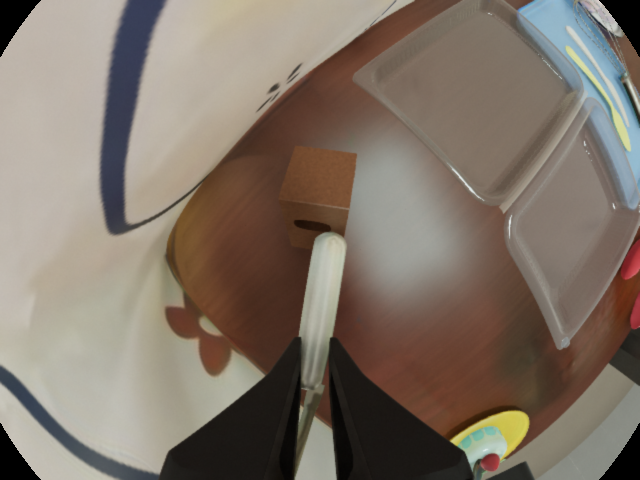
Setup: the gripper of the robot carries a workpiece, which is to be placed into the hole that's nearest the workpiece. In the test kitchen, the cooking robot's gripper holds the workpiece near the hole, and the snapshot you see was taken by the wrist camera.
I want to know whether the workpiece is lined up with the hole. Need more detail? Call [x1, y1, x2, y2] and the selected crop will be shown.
[230, 190, 380, 340]
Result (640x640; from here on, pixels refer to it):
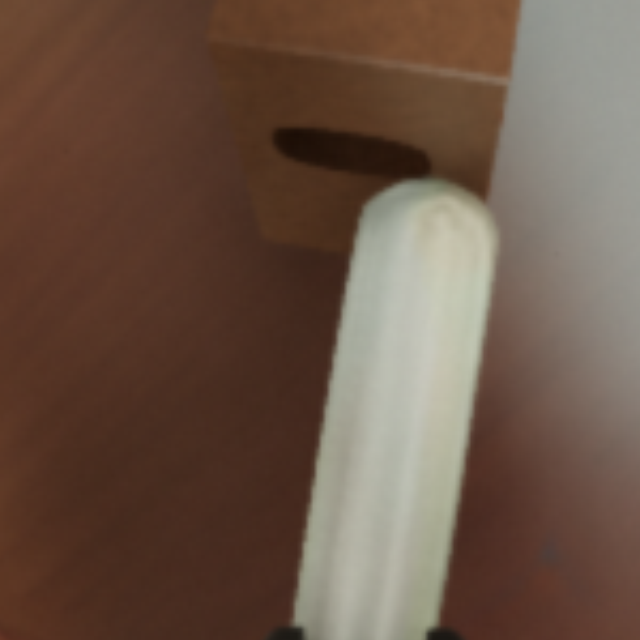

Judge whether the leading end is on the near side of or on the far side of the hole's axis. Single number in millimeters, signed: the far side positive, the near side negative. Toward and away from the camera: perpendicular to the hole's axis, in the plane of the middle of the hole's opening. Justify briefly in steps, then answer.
Leading end at (436, 186), hole at (351, 153)
Gap along the axis ≈ 1.3 mm
Pushed straight in, it lands at (438, 177)
Its miss has a component of 6.4 px to the far side
Scale that way ≈ 3.43 px/mm
Offset = 6.4 / 3.43 = 1.9 mm
Answer: 1.9

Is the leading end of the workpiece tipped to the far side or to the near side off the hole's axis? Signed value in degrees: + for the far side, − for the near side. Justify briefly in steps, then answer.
If it were straight, the workpiece would be seen about 65° from end-on
It's seen about 54° from end-on
Its rear end leans 65 - 54 = 11° to the near side, so its leading end points to the far side
Answer: 11
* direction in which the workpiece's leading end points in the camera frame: [0.16, -0.81, 0.57]
